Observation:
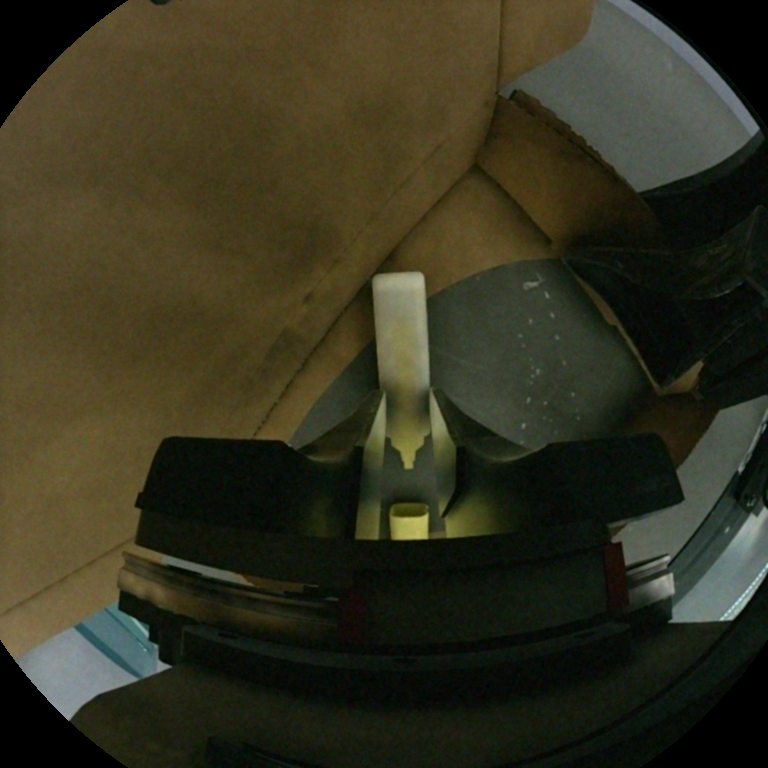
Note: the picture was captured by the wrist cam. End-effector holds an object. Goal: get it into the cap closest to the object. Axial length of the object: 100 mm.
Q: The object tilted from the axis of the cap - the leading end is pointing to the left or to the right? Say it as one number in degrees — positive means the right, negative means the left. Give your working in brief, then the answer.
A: Leading end at (408, 467)
50 mm back along its center line: (404, 380)
If it were straight, that would be at (405, 377)
The difference has a component of 1.0 px to the left
At about 2.08 px/mm, that's 1.0 / 2.08 = 0.5 mm
Its back end leans asin(0.5 / 50) = 1° that way, so its leading end points to the right
So: 1
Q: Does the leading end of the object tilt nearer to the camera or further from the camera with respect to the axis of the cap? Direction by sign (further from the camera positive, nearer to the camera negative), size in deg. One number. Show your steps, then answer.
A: Leading end at (408, 467)
50 mm back along its center line: (404, 380)
If it were straight, that would be at (405, 377)
The difference has a component of 2.2 px nearer to the camera
At about 0.47 px/mm, that's 2.2 / 0.47 = 4.7 mm
Its back end leans asin(4.7 / 50) = 5° that way, so its leading end points further from the camera
So: 5
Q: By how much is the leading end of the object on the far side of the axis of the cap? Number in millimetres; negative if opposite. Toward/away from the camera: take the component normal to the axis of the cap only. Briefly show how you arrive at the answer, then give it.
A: Leading end at (408, 467), cap at (409, 509)
Gap along the axis ≈ 35.2 mm
Pushed straight in, it lands at (410, 518)
Its miss has a component of 8.9 px nearer to the camera
Scale that way ≈ 0.99 px/mm
Offset = 8.9 / 0.99 = 9.0 mm
So: -9.0
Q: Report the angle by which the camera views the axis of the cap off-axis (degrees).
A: 53
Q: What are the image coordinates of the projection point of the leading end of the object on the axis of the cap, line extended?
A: (407, 460)
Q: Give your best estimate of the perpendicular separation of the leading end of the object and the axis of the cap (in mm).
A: 9.0
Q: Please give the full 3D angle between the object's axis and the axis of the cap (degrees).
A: 6
